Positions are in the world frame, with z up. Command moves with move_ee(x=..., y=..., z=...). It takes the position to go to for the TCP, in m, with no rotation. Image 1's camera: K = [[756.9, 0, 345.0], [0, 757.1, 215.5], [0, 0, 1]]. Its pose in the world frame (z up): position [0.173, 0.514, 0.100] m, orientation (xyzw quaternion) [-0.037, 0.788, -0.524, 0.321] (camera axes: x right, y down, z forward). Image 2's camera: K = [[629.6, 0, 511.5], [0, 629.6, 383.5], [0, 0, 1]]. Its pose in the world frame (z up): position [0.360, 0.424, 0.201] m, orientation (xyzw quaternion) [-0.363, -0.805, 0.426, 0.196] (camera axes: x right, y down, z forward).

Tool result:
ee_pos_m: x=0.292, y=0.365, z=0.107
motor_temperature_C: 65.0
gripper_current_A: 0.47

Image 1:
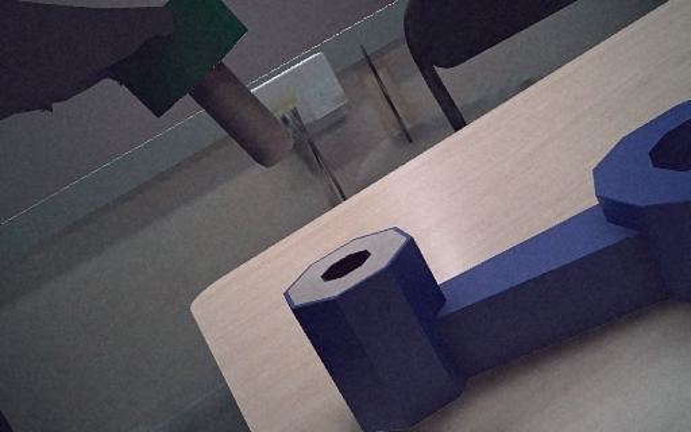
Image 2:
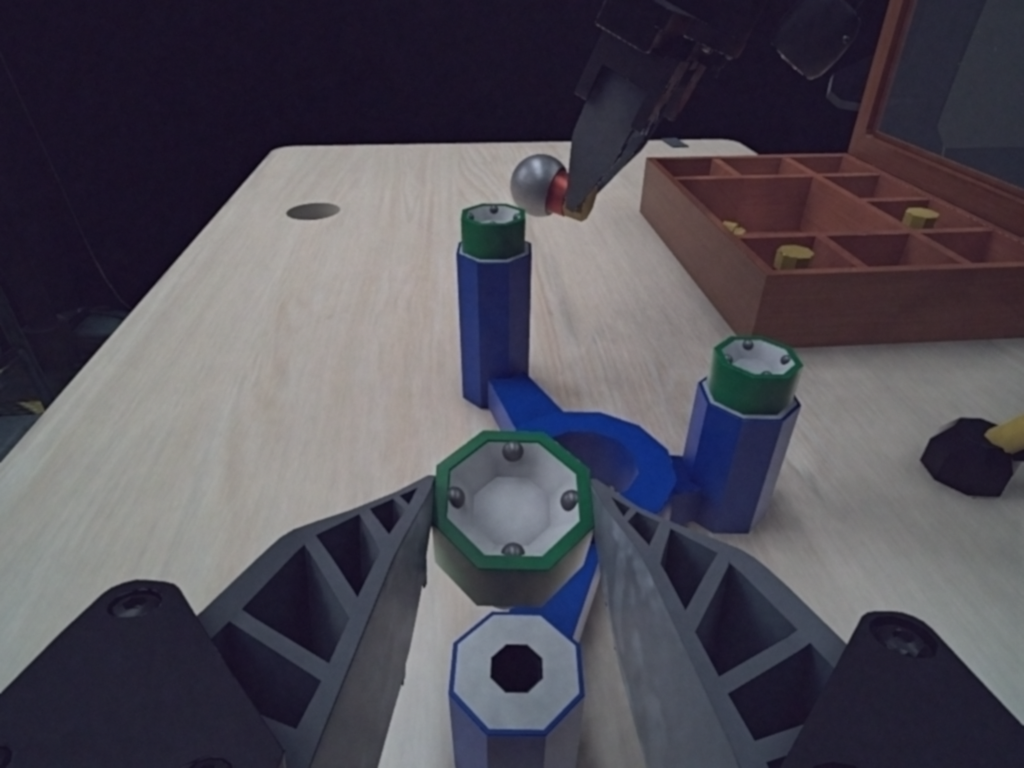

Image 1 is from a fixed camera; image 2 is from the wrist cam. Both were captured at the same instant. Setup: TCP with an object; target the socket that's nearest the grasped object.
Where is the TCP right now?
x=0.292, y=0.365, z=0.107
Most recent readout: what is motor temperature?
65.0 C
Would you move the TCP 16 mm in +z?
move_ee(x=0.292, y=0.365, z=0.123)
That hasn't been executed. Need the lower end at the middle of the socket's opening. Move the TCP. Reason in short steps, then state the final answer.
Now at x=0.292, y=0.365, z=0.107
Move by x=-0.002, y=0.002, z=-0.033
x: 0.292 - 0.002 = 0.290
y: 0.365 + 0.002 = 0.367
z: 0.107 - 0.033 = 0.074
Answer: move_ee(x=0.290, y=0.367, z=0.074)
